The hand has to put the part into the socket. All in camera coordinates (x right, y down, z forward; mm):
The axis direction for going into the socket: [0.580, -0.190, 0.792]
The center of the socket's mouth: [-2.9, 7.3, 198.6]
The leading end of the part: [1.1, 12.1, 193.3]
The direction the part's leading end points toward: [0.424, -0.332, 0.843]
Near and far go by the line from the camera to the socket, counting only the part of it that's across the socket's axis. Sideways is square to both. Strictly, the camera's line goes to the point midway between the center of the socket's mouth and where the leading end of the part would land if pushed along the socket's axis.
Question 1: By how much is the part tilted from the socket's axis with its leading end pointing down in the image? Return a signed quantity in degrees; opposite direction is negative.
-11
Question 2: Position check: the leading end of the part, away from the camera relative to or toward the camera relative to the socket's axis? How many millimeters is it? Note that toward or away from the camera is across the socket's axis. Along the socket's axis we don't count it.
4.6 mm toward
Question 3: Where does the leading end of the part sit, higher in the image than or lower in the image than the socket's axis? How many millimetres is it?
6.1 mm lower
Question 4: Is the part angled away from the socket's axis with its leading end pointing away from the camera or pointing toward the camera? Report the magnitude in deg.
6° away
